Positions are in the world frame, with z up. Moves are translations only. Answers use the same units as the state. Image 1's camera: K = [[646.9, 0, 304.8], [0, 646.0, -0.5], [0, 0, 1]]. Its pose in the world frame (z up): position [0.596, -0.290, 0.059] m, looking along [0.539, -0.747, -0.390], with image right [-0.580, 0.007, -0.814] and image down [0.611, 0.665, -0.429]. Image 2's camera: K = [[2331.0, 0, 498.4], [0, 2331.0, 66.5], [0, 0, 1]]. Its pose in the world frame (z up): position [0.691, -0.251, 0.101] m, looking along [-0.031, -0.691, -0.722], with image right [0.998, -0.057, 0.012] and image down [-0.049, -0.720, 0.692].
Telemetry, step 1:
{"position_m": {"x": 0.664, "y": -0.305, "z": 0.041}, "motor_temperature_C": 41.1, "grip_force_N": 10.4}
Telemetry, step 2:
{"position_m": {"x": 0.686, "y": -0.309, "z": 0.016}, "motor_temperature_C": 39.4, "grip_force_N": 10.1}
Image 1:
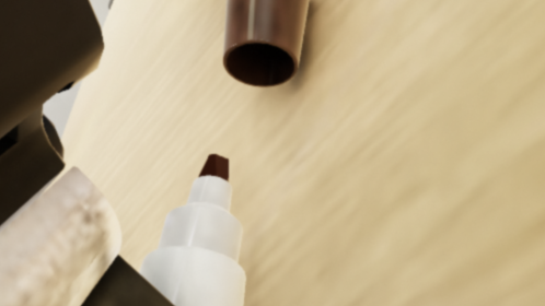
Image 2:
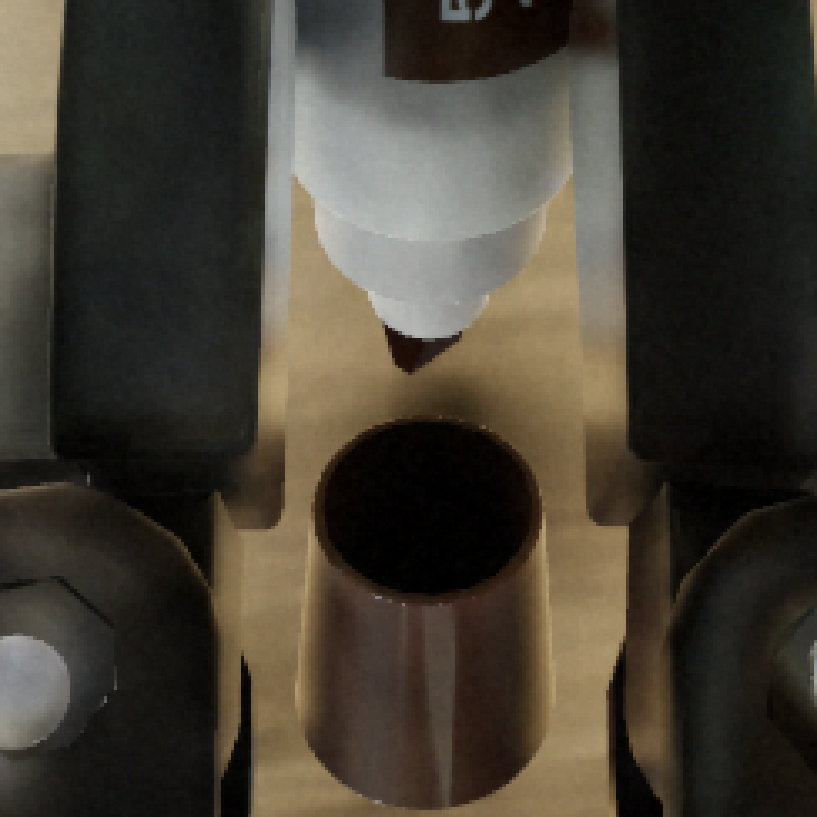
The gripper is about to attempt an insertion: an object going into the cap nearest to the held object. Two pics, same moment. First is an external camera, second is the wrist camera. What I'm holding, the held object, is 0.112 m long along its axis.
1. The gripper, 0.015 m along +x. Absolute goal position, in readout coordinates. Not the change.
{"x": 0.701, "y": -0.309, "z": 0.016}
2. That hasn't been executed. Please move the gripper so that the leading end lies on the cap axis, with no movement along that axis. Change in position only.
{"x": 0.000, "y": 0.000, "z": -0.006}
